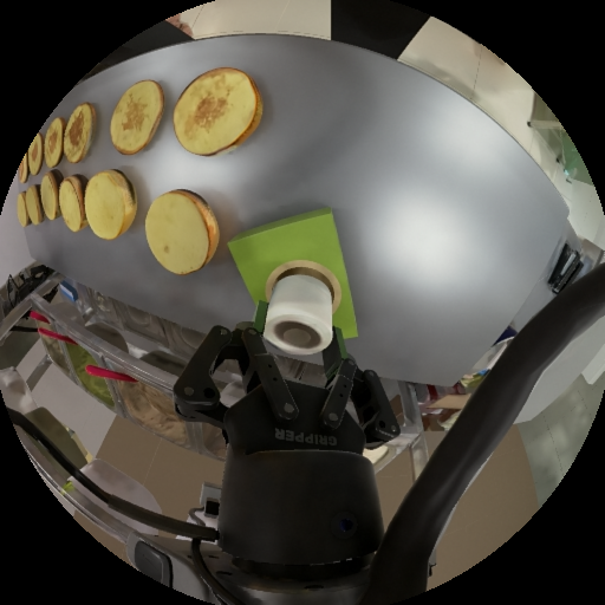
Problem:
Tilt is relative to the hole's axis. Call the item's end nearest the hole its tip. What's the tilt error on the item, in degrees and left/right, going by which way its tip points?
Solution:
3° left

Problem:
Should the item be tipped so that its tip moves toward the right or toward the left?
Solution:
Its tip should move toward the right.

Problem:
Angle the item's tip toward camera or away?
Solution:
away

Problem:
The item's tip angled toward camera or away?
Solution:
toward

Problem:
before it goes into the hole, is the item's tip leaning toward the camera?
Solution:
yes
